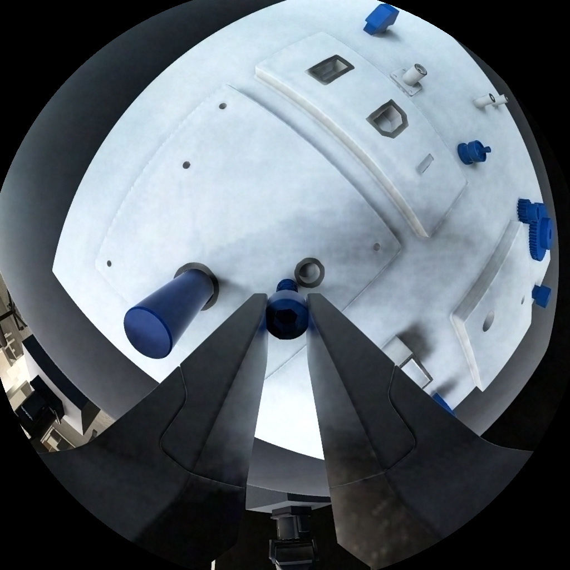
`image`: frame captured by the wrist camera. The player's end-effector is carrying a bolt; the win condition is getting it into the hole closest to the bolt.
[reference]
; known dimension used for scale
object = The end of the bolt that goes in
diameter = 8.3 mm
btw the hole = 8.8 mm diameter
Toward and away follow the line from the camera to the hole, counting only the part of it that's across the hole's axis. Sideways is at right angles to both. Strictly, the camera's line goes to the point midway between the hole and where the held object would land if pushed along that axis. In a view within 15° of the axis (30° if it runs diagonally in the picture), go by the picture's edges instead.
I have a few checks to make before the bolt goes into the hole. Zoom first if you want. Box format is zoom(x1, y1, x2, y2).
zoom(240, 210, 360, 330)
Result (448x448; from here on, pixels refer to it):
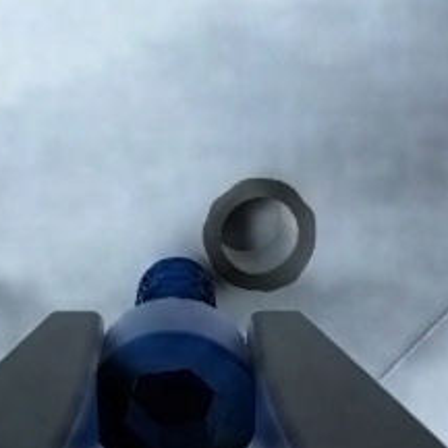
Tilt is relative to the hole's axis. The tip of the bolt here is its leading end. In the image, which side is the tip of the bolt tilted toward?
Right
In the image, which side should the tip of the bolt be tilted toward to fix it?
Left
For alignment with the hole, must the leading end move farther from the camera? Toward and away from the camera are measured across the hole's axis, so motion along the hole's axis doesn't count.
No
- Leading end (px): (176, 292)
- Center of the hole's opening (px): (260, 236)
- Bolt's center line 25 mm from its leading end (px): (175, 392)
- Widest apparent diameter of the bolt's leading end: 77 px
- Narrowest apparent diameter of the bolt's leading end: 72 px
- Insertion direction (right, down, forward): [-0.06, -0.30, 0.95]
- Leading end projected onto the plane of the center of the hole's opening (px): (174, 286)
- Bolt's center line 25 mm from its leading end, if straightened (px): (199, 392)
